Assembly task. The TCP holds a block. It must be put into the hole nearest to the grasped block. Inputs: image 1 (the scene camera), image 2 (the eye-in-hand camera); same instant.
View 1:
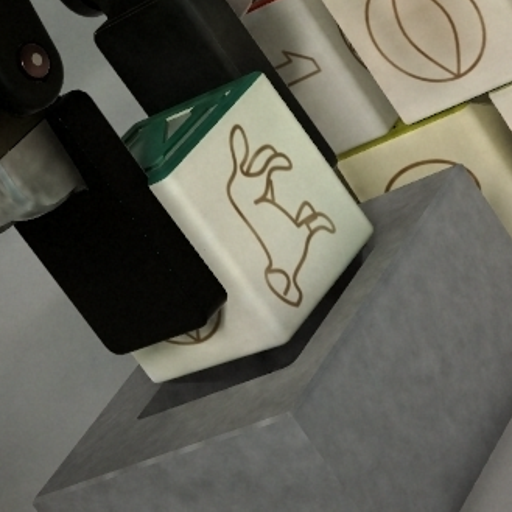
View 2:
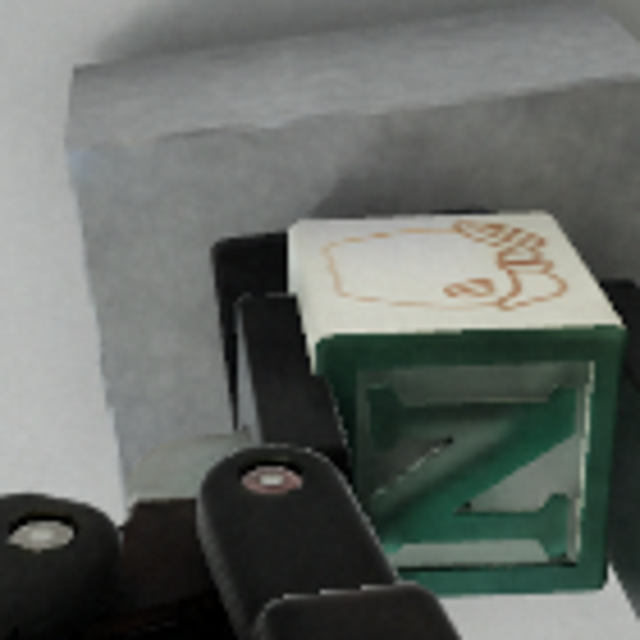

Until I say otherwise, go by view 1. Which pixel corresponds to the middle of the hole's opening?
(256, 331)

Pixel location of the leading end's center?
(266, 308)

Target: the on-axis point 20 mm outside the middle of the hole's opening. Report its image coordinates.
(181, 225)

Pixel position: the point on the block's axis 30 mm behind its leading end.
(153, 150)

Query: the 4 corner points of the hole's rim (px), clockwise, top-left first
(224, 302), (377, 242), (293, 364), (133, 421)

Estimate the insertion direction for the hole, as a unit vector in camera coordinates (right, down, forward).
[0.55, 0.79, 0.26]

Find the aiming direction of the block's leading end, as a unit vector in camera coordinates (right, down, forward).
[0.55, 0.79, 0.27]

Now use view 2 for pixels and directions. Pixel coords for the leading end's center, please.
(417, 335)

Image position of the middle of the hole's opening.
(362, 351)

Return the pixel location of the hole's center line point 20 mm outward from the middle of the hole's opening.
(388, 438)

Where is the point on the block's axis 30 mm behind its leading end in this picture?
(467, 471)

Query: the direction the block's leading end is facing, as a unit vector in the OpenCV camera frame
[-0.03, -0.40, 0.92]

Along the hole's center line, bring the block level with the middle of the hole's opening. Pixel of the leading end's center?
(416, 334)

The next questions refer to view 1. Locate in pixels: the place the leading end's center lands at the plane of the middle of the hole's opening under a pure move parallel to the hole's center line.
(267, 310)

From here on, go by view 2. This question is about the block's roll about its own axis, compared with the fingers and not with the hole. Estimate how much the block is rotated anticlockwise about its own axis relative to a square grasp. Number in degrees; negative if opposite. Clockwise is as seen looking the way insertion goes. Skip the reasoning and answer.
0

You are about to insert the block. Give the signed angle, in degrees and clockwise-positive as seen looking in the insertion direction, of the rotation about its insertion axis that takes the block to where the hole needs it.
-5°

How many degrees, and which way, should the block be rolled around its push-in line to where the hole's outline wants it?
5° counterclockwise.

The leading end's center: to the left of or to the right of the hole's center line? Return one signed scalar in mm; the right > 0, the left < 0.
6.5

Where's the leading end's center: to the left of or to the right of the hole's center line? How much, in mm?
Right, 6.5 mm

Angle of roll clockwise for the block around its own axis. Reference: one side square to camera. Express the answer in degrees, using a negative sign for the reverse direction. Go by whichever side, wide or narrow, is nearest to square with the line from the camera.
20

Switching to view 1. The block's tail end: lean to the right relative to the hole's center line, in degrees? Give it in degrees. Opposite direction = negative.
0
